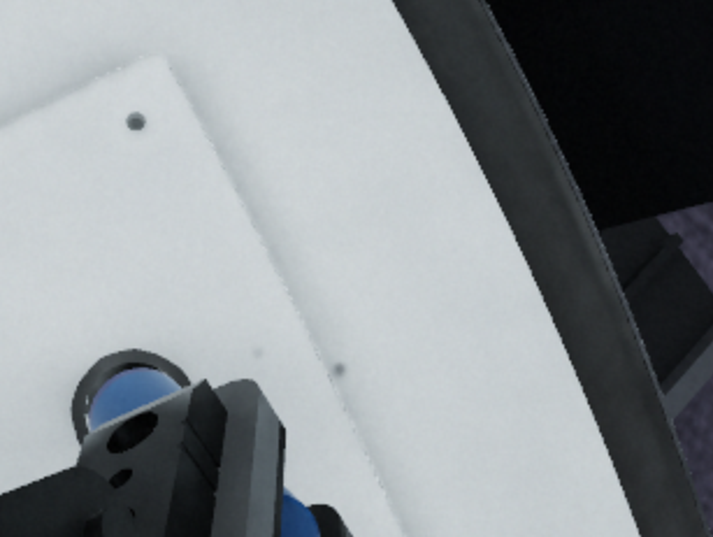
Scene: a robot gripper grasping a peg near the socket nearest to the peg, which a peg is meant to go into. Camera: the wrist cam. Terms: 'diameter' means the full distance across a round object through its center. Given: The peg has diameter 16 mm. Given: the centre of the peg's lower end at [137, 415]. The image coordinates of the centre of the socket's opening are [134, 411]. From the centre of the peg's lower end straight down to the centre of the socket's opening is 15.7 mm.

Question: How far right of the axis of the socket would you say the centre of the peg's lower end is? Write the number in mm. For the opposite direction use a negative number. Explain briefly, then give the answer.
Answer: Leading end at [137, 415], socket at [134, 411]
Gap along the axis ≈ 15.7 mm
Pushed straight in, it lands at [135, 410]
Its miss has a component of 1.1 px right
Scale that way ≈ 5.75 px/mm
Offset = 1.1 / 5.75 = 0.2 mm
So: 0.2
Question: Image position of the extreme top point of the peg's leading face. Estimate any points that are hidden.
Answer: [141, 366]
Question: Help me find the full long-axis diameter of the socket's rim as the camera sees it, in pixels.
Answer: 99 px
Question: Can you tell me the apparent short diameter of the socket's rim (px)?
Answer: 97 px
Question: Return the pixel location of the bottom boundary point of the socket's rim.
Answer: [134, 461]
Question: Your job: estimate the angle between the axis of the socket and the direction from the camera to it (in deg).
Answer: 3°
